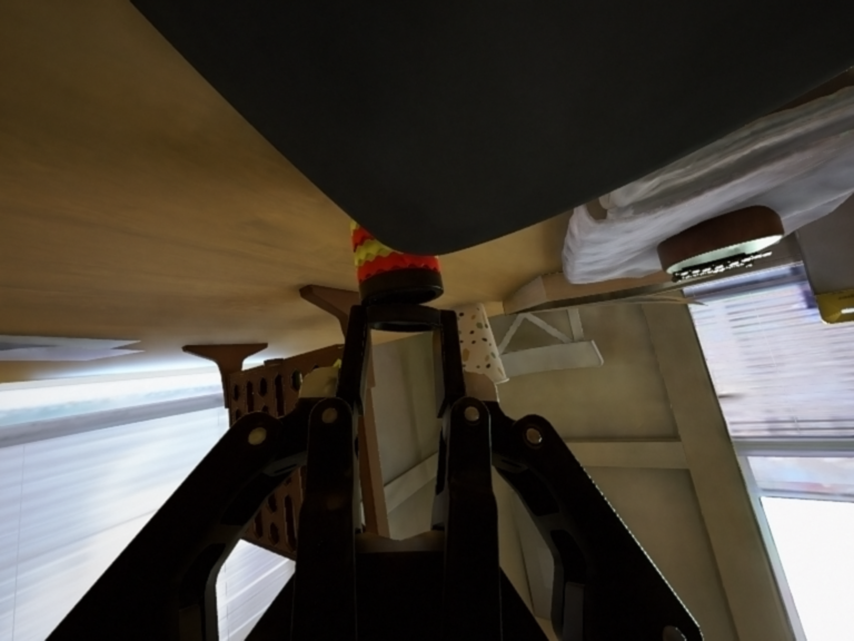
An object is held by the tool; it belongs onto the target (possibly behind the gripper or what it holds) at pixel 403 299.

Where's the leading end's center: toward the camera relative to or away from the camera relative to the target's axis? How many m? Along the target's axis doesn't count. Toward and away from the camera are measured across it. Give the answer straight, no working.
Away, 0.0074 m

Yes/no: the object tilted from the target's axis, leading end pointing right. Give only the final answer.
Yes

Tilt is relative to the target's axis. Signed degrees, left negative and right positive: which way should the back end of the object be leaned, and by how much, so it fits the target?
+11°

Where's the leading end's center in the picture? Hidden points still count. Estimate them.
(403, 311)

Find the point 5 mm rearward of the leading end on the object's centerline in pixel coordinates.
(403, 324)

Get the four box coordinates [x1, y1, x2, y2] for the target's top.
[361, 286, 444, 309]

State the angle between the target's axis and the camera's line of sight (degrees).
76°

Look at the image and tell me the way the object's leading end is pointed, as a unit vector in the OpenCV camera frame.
[0.02, -0.98, 0.17]

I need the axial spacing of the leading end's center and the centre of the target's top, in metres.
0.0034 m

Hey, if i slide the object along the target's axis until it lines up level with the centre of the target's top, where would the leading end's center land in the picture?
(402, 303)

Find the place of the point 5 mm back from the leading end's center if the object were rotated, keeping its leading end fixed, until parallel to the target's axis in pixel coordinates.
(405, 323)
